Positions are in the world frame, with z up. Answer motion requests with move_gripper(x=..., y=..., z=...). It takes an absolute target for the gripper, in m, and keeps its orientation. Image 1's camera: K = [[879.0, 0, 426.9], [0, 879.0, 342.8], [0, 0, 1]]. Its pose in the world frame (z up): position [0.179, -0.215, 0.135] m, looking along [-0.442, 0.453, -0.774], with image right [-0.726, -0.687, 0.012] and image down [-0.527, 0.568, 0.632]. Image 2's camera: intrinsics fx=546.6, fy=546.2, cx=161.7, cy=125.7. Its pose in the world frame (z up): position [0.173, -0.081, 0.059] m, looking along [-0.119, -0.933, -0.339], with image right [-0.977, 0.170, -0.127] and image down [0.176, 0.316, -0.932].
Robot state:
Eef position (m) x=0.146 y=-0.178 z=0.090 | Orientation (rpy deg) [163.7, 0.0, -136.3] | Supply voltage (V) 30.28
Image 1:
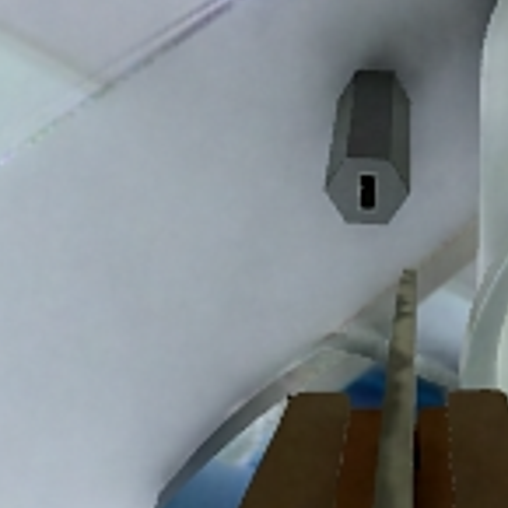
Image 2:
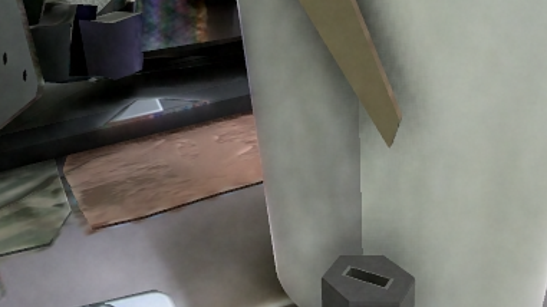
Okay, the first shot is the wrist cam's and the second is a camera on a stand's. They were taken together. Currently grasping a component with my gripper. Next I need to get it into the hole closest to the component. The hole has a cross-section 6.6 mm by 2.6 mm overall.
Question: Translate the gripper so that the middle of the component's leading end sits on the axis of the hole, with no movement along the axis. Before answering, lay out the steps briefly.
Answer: Now at x=0.146 y=-0.178 z=0.090
Move by x=0.007 y=0.004 z=0.000
x: 0.146 + 0.007 = 0.153
y: -0.178 + 0.004 = -0.174
z: 0.090 + 0.000 = 0.090
Answer: move_gripper(x=0.153, y=-0.174, z=0.090)
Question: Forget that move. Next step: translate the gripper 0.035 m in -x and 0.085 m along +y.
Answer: move_gripper(x=0.111, y=-0.093, z=0.090)
